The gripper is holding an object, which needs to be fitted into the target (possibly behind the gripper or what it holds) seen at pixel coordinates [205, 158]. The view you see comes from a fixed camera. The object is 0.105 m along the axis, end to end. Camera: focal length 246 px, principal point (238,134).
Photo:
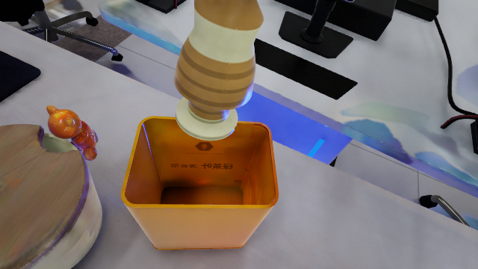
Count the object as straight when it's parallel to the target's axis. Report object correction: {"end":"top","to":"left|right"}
{"end":"top","to":"left"}
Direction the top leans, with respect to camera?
Away from the camera.
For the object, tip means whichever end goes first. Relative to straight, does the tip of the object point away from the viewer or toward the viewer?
toward
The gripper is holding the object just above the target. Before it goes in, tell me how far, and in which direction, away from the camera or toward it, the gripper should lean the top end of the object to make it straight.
7 degrees, toward the camera
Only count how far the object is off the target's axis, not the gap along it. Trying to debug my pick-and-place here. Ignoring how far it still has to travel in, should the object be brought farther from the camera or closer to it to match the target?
Closer
